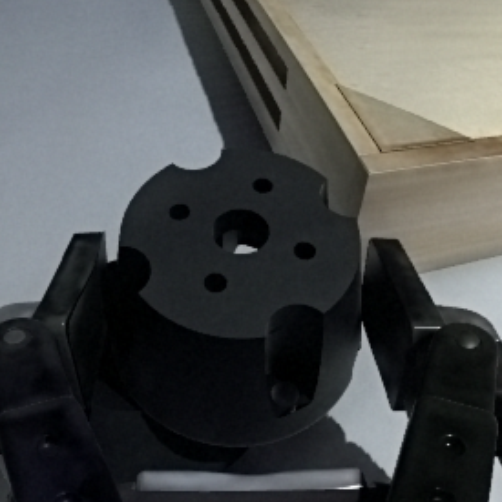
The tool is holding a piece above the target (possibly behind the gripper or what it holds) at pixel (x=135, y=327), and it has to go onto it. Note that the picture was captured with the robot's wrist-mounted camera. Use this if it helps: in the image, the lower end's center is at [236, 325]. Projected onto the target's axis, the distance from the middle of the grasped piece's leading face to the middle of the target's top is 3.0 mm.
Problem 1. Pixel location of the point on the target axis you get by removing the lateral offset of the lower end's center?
[133, 320]
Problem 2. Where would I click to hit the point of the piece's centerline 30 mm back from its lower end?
[239, 253]
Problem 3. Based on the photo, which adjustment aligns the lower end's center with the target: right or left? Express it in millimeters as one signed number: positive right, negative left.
-25.4
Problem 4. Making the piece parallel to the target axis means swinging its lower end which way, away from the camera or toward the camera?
Toward
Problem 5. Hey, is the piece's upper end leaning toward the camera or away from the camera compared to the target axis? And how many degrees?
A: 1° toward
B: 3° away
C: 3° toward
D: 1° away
C
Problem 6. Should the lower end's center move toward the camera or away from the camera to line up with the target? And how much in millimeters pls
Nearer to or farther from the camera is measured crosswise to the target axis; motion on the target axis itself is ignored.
Away, 4.7 mm
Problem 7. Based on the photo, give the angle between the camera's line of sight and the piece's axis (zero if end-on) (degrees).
30°
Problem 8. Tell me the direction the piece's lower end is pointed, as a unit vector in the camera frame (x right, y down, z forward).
[-0.06, 0.59, 0.81]
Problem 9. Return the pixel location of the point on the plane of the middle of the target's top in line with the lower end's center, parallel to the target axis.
[236, 332]
